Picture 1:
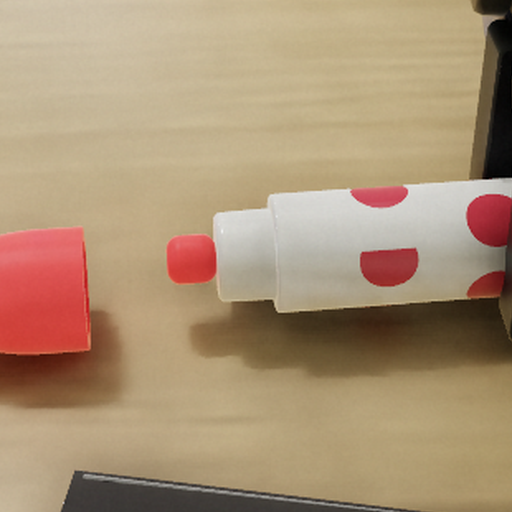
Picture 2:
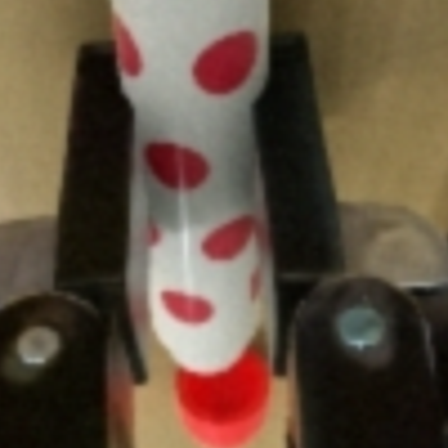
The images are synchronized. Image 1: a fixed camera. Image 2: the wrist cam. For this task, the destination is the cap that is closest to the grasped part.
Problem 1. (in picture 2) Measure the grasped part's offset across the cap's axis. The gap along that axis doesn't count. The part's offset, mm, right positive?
-2.4 mm
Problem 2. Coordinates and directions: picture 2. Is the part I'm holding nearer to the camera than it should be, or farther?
It's nearer than it should be.
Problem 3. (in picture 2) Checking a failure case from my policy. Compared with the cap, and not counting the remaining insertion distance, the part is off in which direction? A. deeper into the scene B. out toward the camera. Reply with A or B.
B
